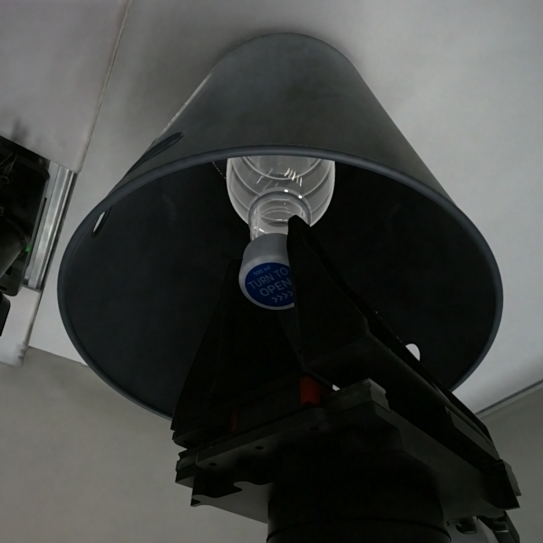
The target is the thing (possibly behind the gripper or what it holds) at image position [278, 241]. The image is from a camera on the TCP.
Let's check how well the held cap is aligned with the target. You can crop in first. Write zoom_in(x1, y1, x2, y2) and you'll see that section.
zoom_in(220, 190, 330, 300)
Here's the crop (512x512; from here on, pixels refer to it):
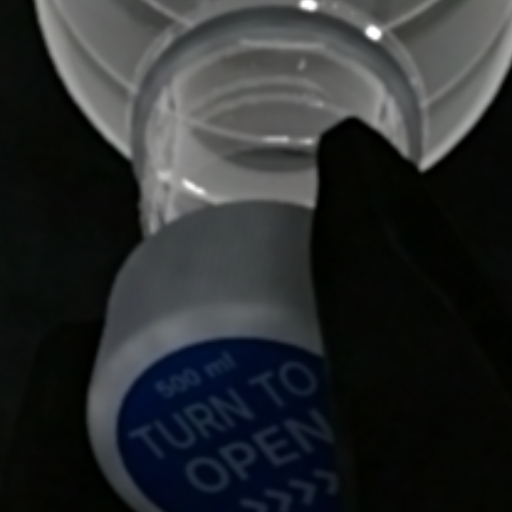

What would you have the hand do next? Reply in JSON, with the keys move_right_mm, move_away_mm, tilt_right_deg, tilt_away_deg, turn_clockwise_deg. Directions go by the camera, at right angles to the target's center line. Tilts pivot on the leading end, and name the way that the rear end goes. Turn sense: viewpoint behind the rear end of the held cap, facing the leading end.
{"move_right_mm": 0.1, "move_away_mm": -2.0, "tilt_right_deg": 4, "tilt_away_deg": 3, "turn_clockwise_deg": 0}

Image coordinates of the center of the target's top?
(272, 238)

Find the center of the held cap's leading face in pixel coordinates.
(268, 333)

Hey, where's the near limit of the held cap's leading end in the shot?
(273, 198)

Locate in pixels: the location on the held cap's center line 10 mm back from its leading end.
(257, 398)

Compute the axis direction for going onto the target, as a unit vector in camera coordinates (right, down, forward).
[0.04, -0.67, 0.74]

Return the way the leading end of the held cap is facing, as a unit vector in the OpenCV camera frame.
[0.11, -0.62, 0.77]

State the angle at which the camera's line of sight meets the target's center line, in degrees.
38

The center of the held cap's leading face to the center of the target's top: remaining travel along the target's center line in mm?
12.4 mm

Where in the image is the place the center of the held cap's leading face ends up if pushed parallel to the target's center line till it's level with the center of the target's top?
(271, 254)
